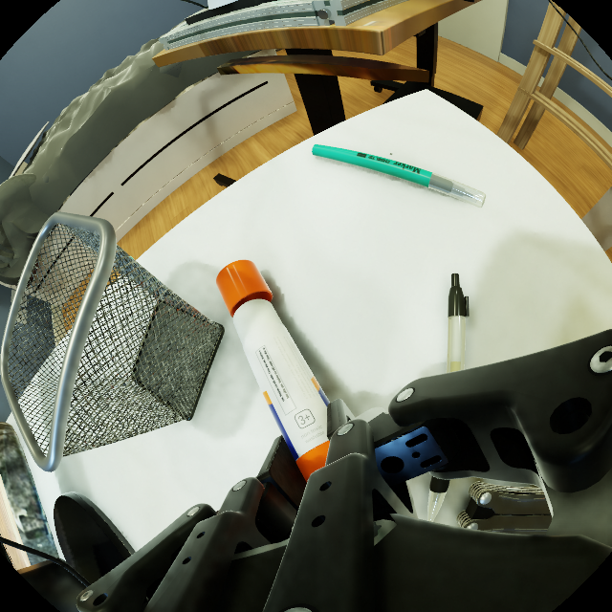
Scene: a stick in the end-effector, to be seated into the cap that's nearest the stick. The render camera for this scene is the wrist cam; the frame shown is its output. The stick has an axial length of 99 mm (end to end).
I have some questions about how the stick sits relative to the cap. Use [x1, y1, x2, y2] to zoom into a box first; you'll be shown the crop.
[180, 240, 390, 450]
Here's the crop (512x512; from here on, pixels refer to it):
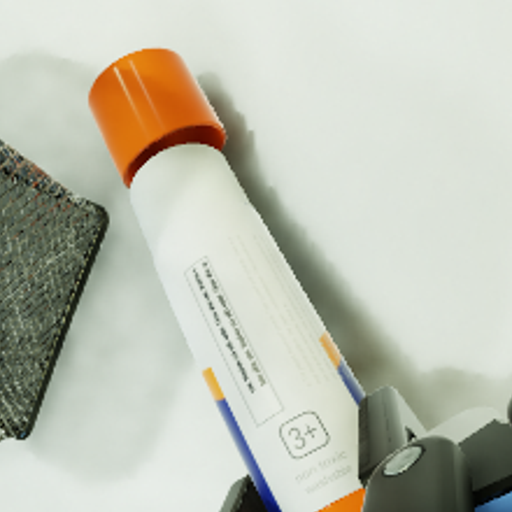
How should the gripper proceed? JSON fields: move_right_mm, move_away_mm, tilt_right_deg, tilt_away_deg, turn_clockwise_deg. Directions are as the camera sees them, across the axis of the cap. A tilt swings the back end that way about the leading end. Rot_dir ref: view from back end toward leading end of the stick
{"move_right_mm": 1.9, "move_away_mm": -2.3, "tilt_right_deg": 2, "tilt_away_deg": 17, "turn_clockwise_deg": 0}
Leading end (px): (179, 183)
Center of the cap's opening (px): (175, 159)
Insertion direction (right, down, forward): [-0.50, -0.79, 0.35]
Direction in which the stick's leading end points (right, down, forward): [-0.45, -0.65, 0.61]
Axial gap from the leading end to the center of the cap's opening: 5.0 mm
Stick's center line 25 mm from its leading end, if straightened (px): (227, 273)
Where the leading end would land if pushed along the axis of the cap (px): (170, 167)
